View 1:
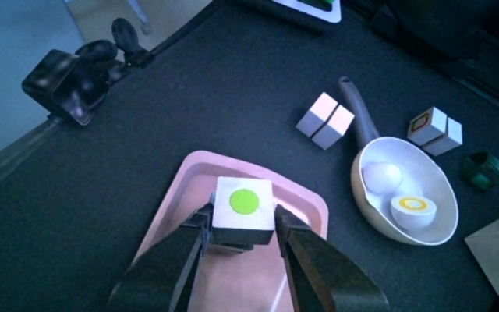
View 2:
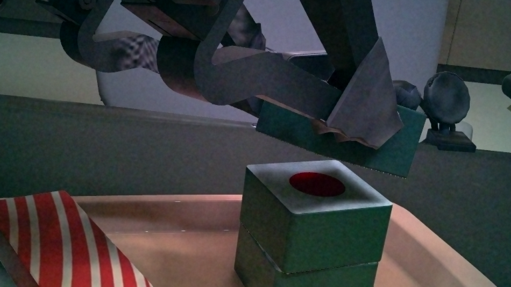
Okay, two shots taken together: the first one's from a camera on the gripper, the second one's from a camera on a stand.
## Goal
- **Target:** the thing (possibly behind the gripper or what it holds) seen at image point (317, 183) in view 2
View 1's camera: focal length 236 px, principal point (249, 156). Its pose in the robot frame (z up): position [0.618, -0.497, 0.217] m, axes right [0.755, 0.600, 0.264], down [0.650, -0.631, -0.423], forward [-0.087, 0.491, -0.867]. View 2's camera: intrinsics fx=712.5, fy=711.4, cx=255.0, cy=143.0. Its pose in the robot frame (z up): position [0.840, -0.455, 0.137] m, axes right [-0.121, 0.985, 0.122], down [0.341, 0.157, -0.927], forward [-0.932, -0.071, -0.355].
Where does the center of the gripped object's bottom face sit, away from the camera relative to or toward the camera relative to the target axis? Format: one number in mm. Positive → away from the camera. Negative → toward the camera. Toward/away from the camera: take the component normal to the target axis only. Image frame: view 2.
-3.7

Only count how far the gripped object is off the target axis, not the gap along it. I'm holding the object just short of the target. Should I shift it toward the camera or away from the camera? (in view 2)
I should shift it away from the camera.
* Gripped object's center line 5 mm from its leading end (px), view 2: (333, 140)
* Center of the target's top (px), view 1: (232, 219)
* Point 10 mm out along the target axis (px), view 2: (322, 155)
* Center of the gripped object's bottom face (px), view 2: (328, 155)
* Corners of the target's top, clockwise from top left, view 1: (212, 190), (259, 200), (253, 251), (201, 242)

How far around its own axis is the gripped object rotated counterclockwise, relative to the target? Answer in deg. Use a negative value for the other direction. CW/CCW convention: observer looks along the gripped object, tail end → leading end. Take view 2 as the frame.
4
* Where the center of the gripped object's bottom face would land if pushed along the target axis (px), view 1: (237, 221)
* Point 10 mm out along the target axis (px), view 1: (235, 217)
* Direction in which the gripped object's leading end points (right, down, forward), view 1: [-0.11, 0.69, 0.72]
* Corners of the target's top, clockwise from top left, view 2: (243, 163), (337, 158), (396, 204), (292, 213)
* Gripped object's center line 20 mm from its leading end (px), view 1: (244, 202)
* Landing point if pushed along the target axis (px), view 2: (322, 188)
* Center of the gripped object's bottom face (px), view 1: (241, 218)

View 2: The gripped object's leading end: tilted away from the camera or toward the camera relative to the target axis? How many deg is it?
Toward, 18°

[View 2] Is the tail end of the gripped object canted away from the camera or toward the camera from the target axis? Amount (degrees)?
Away, 18°
